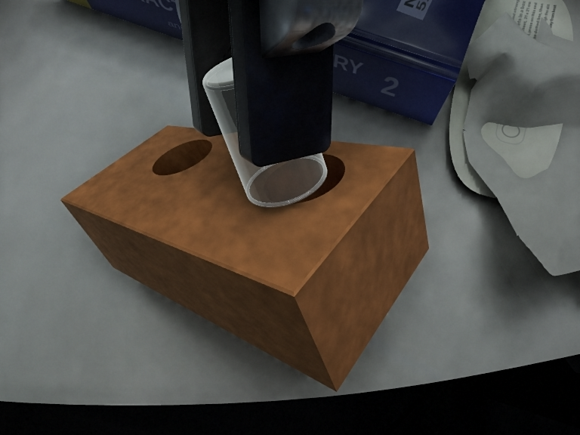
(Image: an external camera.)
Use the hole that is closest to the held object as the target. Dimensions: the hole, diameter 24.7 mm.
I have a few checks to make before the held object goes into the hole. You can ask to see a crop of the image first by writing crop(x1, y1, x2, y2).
crop(210, 110, 400, 300)
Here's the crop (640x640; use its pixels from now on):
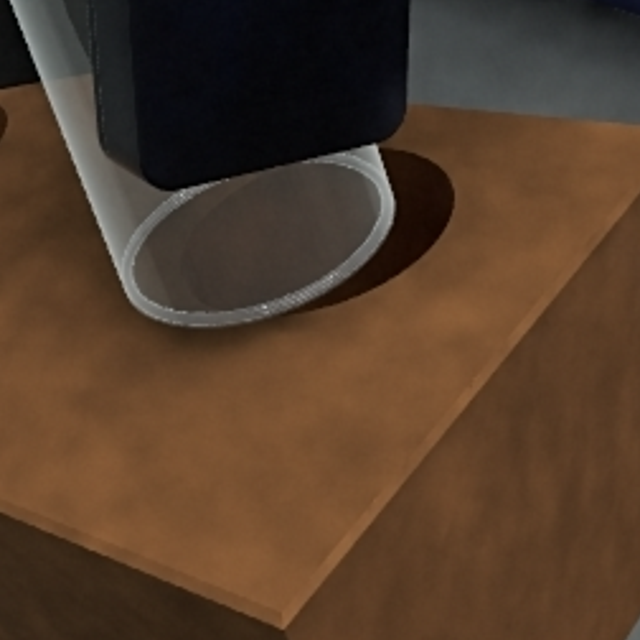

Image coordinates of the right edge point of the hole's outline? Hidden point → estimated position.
(449, 178)

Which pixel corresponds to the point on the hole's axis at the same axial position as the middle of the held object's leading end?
(307, 206)

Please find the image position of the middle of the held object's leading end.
(256, 237)

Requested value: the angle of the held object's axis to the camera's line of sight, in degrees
59°

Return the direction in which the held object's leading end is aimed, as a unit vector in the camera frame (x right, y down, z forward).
[0.29, 0.76, 0.59]

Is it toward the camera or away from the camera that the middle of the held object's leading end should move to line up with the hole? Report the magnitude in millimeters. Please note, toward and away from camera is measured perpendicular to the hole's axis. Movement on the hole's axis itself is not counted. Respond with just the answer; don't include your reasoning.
Away, 2.1 mm

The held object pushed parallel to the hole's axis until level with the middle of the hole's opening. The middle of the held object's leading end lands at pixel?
(264, 258)

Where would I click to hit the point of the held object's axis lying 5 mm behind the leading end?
(239, 188)

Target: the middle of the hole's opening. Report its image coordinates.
(314, 226)

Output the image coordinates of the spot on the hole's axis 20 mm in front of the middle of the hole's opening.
(244, 19)

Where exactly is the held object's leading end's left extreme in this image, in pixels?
(123, 284)

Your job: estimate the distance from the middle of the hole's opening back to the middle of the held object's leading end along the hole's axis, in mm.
2.2 mm

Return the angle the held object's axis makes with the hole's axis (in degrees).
1°
